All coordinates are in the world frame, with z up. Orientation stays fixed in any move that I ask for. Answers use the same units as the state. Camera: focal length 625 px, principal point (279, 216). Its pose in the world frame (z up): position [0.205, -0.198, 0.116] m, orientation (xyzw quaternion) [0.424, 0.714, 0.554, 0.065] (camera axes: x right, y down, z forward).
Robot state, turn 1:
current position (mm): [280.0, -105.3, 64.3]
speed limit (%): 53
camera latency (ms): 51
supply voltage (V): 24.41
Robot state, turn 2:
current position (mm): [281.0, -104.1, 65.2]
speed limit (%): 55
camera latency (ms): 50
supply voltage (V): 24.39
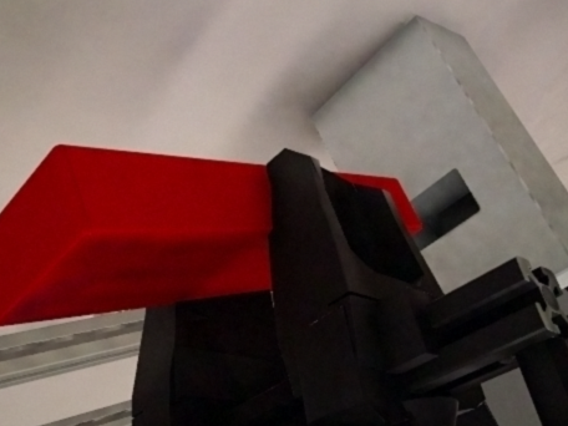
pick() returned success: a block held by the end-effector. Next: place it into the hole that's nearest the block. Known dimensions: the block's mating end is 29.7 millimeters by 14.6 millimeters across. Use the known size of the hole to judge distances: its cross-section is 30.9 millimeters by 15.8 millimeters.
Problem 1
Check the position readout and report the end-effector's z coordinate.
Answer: 65.2
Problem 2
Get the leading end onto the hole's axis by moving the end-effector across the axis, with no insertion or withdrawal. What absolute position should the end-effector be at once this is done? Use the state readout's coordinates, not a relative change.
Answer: [286.1, -104.0, 56.1]
